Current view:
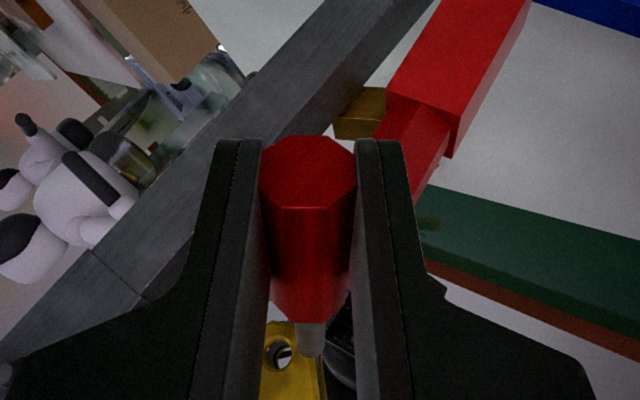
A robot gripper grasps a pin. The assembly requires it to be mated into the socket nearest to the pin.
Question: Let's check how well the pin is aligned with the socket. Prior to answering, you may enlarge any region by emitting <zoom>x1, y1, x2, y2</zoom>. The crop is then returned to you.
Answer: <zoom>220, 240, 380, 400</zoom>
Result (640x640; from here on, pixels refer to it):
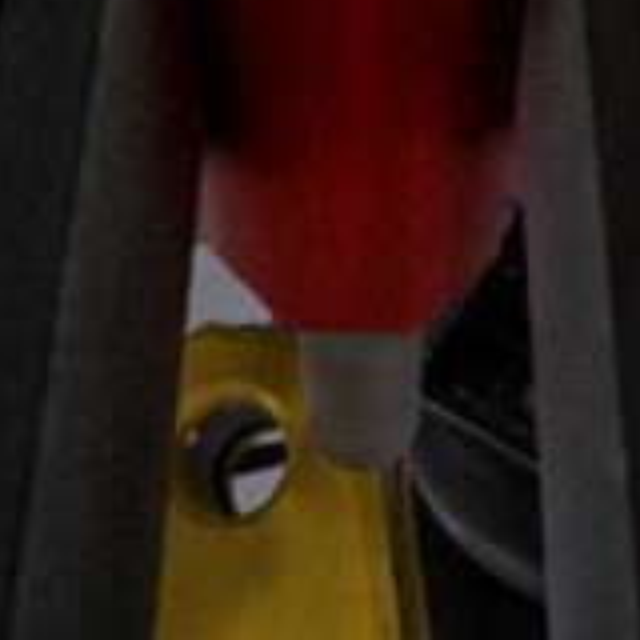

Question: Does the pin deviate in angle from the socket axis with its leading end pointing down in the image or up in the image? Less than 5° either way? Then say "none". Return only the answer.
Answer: down

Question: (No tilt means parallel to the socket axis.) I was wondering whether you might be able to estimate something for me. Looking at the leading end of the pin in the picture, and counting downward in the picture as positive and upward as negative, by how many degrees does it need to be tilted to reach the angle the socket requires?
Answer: -12.4°

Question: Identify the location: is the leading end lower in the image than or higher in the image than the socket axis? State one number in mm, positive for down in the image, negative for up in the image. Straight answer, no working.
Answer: -1

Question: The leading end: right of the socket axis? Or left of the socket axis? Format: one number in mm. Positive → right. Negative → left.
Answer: +8

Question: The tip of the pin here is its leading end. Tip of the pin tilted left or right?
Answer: Left

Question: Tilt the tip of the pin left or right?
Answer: Right

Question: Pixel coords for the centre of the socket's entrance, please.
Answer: (227, 454)

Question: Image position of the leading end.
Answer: (362, 433)

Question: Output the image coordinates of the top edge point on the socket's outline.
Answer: (230, 393)

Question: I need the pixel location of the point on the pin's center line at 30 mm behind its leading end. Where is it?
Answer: (355, 154)

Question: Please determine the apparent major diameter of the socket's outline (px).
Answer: 123 px

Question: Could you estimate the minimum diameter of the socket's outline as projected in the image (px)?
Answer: 112 px

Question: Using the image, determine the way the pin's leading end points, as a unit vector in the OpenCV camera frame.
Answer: [-0.01, 0.64, 0.77]

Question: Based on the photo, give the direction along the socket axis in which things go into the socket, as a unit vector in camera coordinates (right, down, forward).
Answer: [0.13, 0.45, 0.88]

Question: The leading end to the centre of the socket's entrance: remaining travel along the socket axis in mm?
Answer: 3 mm

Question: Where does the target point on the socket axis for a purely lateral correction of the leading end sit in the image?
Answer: (216, 447)

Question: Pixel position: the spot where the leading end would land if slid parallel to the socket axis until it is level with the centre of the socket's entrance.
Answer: (370, 440)

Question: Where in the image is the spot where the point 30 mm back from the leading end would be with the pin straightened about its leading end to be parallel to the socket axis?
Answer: (245, 312)
